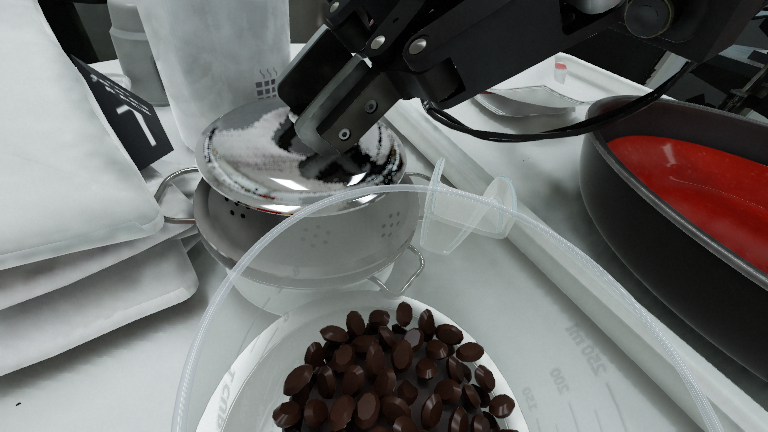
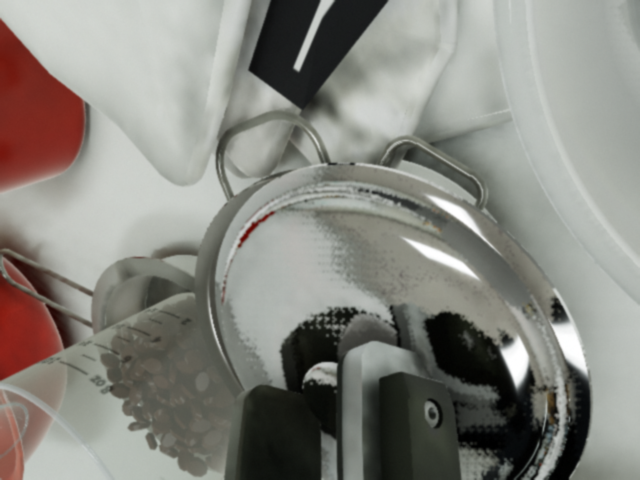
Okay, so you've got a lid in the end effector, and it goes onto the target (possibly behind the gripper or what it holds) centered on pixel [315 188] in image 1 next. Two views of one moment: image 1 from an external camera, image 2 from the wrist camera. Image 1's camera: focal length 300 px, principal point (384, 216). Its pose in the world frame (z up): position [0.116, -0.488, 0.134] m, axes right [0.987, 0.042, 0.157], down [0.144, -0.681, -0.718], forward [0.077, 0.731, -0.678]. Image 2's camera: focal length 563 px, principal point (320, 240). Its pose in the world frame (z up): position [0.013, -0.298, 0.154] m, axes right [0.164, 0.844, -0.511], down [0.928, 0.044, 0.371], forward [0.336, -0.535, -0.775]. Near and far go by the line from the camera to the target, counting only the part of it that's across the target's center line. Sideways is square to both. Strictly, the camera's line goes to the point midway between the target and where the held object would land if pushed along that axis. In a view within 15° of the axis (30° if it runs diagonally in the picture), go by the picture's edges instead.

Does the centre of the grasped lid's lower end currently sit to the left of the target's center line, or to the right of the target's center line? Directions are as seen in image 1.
left
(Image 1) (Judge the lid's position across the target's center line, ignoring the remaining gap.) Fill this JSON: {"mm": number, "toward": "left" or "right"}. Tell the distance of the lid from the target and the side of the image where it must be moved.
{"mm": 3.1, "toward": "right"}
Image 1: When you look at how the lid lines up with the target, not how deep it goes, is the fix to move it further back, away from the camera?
No
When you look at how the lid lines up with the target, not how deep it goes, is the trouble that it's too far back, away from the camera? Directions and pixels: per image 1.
Yes
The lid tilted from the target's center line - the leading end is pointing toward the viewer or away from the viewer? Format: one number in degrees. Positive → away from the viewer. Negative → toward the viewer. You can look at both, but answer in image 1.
1
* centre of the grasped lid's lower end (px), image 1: (309, 146)
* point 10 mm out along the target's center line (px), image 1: (315, 170)
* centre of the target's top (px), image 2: (331, 350)
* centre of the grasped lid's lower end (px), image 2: (371, 358)
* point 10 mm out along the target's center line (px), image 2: (313, 369)
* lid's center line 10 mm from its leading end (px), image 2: (351, 381)
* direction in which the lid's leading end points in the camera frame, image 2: [0.53, -0.37, 0.76]
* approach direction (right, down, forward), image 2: [0.51, -0.37, 0.78]
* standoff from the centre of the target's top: 10.2 mm
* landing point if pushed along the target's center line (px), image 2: (389, 336)
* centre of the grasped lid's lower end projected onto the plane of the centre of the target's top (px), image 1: (309, 163)
